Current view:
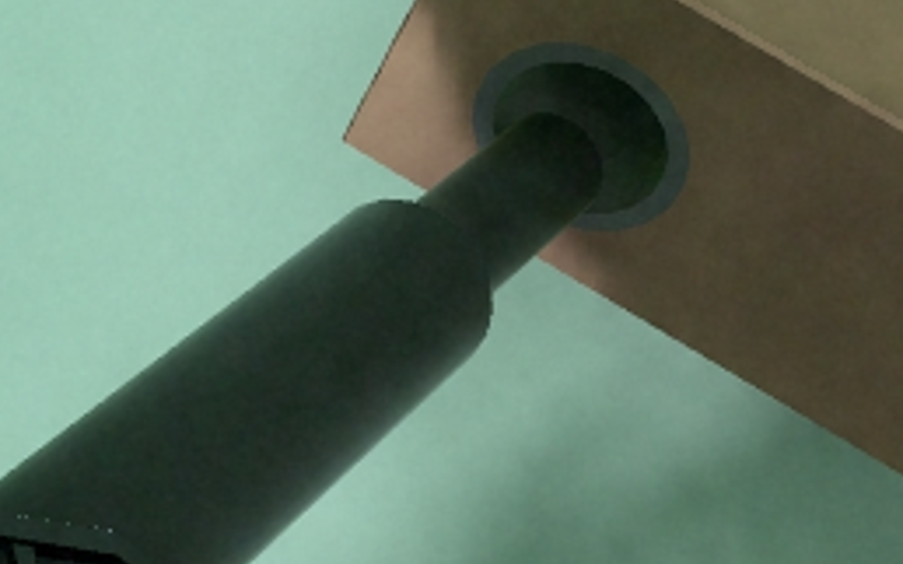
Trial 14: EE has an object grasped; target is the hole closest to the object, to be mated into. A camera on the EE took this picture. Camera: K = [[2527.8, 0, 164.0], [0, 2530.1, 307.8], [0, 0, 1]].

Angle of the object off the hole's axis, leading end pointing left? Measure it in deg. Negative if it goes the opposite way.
-10
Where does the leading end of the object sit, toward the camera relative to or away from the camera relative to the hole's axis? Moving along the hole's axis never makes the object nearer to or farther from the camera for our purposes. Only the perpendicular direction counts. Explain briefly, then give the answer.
Leading end at (554, 162), hole at (579, 139)
Gap along the axis ≈ 1.2 mm
Pushed straight in, it lands at (560, 152)
Its miss has a component of 20.8 px away from the camera
Scale that way ≈ 11.2 px/mm
Offset = 20.8 / 11.2 = 1.9 mm
So: away
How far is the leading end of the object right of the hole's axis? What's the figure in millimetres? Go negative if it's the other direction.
-0.7
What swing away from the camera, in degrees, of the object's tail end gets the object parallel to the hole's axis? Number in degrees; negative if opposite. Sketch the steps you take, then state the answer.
Leading end at (554, 162)
30 mm back along its center line: (356, 329)
If it were straight, that would be at (393, 439)
The difference has a component of 64.4 px toward the camera
At about 11.33 px/mm, that's 64.4 / 11.33 = 5.7 mm
Its tail end leans asin(5.7 / 30) = 11° that way, so its leading end points away from the camera
So: 11
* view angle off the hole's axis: 40°
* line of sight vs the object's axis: 31°
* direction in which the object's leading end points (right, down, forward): [0.52, -0.38, 0.77]
